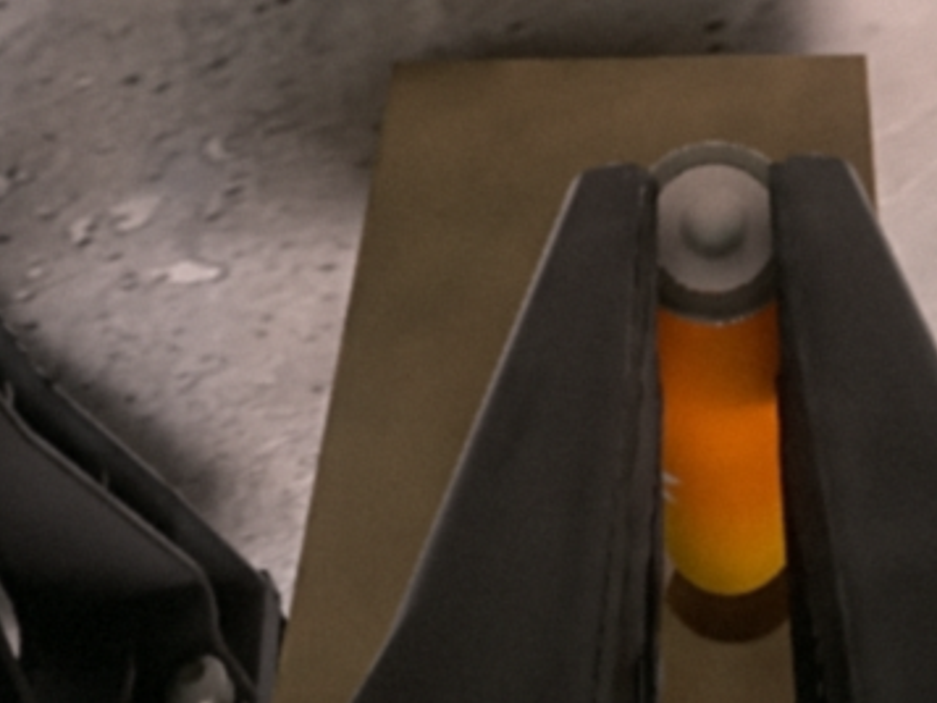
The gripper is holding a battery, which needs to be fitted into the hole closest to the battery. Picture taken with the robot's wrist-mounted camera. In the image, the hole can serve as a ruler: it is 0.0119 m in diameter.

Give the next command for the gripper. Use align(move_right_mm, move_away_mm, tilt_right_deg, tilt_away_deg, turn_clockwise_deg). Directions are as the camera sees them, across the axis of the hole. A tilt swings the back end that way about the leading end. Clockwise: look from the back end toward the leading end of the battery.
align(0.1, -0.5, -1, 3, 0)

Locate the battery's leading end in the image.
[729, 515]

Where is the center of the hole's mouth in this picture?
[733, 548]

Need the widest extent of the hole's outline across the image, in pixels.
183 px

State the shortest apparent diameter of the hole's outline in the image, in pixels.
161 px

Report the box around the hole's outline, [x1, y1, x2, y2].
[653, 461, 814, 643]

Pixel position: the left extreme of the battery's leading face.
[658, 523]

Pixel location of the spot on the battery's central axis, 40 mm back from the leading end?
[715, 252]

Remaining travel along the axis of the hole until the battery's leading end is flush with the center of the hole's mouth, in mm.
4.3 mm

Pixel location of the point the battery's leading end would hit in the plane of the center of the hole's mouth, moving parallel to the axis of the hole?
[731, 541]

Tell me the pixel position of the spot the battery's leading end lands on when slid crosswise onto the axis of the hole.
[731, 523]

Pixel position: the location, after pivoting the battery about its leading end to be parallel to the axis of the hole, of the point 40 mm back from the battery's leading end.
[703, 217]
